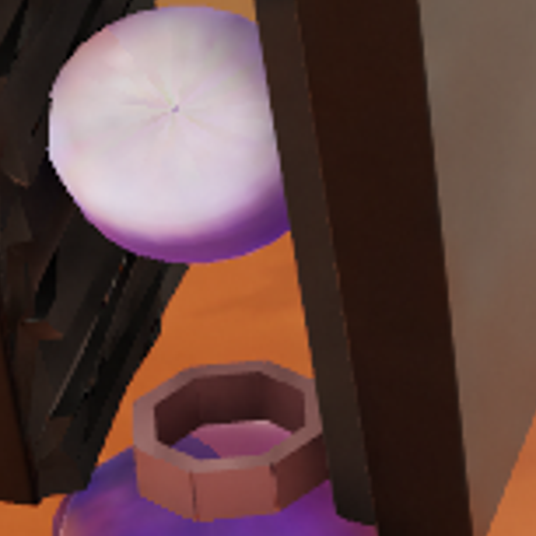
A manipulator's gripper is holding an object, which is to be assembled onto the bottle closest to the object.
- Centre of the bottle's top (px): (229, 415)

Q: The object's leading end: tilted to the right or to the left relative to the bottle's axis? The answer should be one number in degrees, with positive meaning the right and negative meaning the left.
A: +11

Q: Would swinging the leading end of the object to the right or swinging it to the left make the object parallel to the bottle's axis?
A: Left

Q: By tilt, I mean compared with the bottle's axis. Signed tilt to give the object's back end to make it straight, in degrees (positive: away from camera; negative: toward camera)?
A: +31°

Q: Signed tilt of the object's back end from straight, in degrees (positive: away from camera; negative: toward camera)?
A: -31°
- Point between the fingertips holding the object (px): (268, 375)
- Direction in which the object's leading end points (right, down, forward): [0.26, 0.45, 0.86]
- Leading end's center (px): (203, 158)
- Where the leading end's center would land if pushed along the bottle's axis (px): (228, 386)
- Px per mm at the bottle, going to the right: 15.3

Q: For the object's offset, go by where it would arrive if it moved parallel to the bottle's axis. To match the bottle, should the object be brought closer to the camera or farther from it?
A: Closer

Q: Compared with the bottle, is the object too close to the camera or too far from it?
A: Too far
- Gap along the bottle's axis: 17.5 mm
